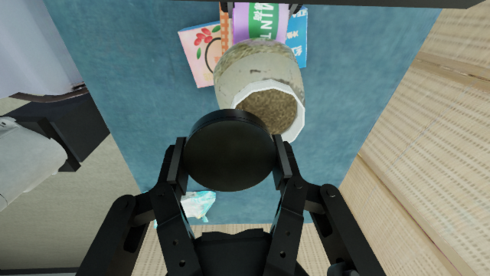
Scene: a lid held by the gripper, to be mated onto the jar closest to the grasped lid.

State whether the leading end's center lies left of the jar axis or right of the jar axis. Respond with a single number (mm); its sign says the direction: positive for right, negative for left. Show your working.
Leading end at [230, 147], jar at [267, 123]
Gap along the axis ≈ 7.1 mm
Pushed straight on, it lands at [230, 141]
Its miss has a component of 37.6 px left
Scale that way ≈ 1.27 px/mm
Offset = 37.6 / 1.27 = 29.6 mm
Answer: -29.6

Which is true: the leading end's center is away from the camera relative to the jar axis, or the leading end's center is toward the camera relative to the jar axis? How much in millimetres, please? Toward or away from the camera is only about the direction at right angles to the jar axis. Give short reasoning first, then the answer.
Leading end at [230, 147], jar at [267, 123]
Gap along the axis ≈ 7.1 mm
Pushed straight on, it lands at [230, 141]
Its miss has a component of 14.1 px away from the camera
Scale that way ≈ 1.03 px/mm
Offset = 14.1 / 1.03 = 13.7 mm
Answer: away, 13.7 mm

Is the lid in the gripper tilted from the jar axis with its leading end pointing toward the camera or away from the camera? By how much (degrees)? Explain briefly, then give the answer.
Leading end at [230, 147]
10 mm back along its center line: [230, 155]
If it were straight, that would be at [230, 155]
The difference has a component of 0.6 px toward the camera
At about 1.01 px/mm, that's 0.6 / 1.01 = 0.6 mm
Its rear end leans asin(0.6 / 10) = 3° that way, so its leading end points away from the camera
Answer: away, 3 degrees

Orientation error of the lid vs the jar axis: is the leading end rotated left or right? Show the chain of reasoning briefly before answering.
Leading end at [230, 147]
10 mm back along its center line: [230, 155]
If it were straight, that would be at [230, 155]
The difference has a component of 0.8 px right
At about 1.36 px/mm, that's 0.8 / 1.36 = 0.6 mm
Its rear end leans asin(0.6 / 10) = 3° that way, so its leading end points left
Answer: left

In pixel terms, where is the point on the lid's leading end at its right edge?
[271, 142]

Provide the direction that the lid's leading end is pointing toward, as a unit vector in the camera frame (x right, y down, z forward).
[-0.09, -0.55, 0.83]

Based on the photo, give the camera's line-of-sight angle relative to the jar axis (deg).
34 degrees

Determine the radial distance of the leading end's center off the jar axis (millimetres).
32.5 mm
